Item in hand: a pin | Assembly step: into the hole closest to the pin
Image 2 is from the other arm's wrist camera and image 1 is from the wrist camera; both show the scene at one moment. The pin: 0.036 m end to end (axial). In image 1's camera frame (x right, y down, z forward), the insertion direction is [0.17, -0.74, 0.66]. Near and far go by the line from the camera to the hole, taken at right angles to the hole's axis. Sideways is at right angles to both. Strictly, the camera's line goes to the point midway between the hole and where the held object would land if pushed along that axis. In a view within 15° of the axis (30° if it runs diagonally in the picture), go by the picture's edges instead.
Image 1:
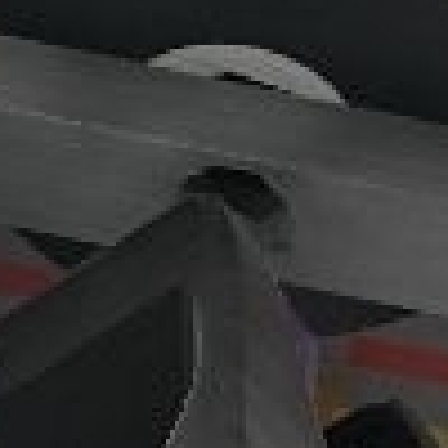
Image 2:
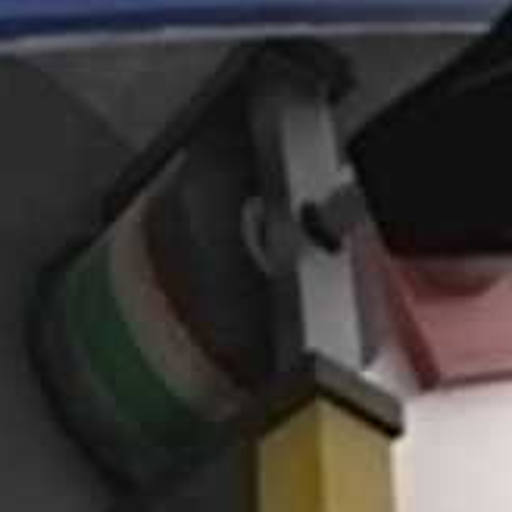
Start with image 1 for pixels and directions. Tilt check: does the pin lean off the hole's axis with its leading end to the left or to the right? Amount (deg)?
3° left

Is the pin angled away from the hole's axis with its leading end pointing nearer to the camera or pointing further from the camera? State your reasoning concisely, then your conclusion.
Leading end at (225, 234)
10 mm back along its center line: (214, 313)
If it were straight, that would be at (204, 323)
The difference has a component of 10.8 px nearer to the camera
At about 8.14 px/mm, that's 10.8 / 8.14 = 1.3 mm
Its tail end leans asin(1.3 / 10) = 7° that way, so its leading end points further from the camera
Answer: Further
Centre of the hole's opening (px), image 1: (228, 216)
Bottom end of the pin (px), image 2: (328, 222)
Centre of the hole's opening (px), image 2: (320, 227)
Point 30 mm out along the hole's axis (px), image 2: (415, 138)
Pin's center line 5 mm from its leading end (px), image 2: (346, 210)
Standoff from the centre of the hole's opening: 2.3 mm
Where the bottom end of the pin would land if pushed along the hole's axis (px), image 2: (321, 228)
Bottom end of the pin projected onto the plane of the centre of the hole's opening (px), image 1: (230, 214)
